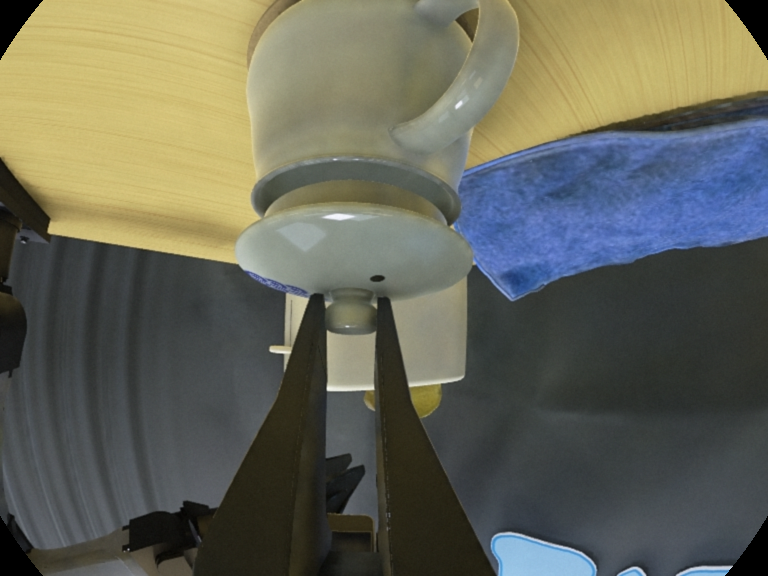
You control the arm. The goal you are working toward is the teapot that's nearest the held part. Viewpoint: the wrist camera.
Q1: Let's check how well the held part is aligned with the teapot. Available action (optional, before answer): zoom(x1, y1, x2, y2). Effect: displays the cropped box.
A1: zoom(160, 60, 570, 470)
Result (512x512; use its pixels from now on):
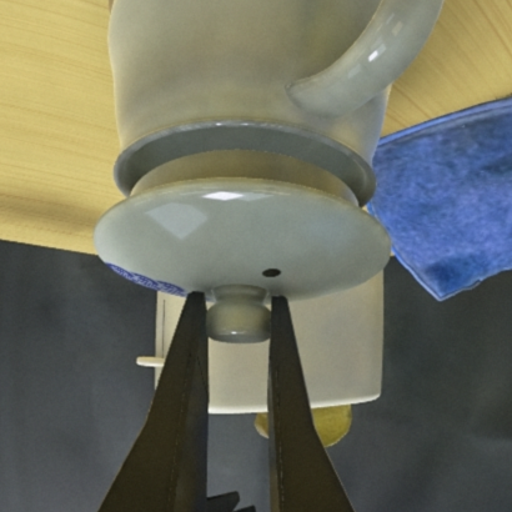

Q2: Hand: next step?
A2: Tilt the held part's tail end 8.5 deg away from the viewer, pivoting on its leading end. Shift the held part 3 mm away from the viewer. Then guide it straight in.
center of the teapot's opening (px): (243, 193)
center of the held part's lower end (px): (243, 215)
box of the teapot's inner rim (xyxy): [122, 129, 368, 229]
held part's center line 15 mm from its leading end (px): (240, 278)
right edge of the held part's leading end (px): (354, 222)
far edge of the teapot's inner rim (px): (242, 228)
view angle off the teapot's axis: 67.7 deg
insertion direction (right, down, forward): [0.03, -0.99, 0.15]
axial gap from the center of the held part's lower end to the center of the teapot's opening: 7 mm
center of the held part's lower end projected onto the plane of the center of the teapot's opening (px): (245, 188)
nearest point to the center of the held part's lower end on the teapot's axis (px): (242, 219)
